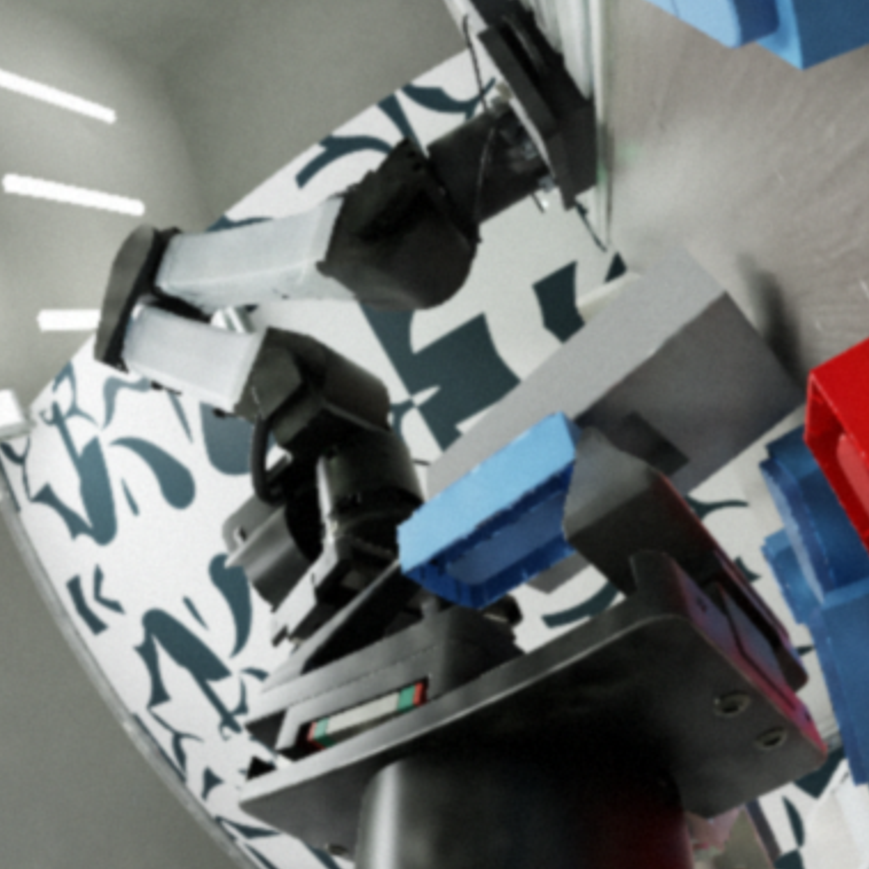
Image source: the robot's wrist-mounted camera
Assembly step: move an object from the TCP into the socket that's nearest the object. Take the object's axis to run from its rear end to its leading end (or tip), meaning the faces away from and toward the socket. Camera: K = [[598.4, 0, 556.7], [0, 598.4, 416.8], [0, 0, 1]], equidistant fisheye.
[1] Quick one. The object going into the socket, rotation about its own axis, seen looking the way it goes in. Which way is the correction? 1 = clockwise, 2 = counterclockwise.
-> 2
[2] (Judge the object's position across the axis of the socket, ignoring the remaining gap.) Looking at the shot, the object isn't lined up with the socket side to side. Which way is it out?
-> Left
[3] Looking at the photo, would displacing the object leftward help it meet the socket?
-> No
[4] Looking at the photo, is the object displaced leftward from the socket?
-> Yes
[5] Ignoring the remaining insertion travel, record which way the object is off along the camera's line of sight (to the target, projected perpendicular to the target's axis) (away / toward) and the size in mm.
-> Toward, 15.4 mm
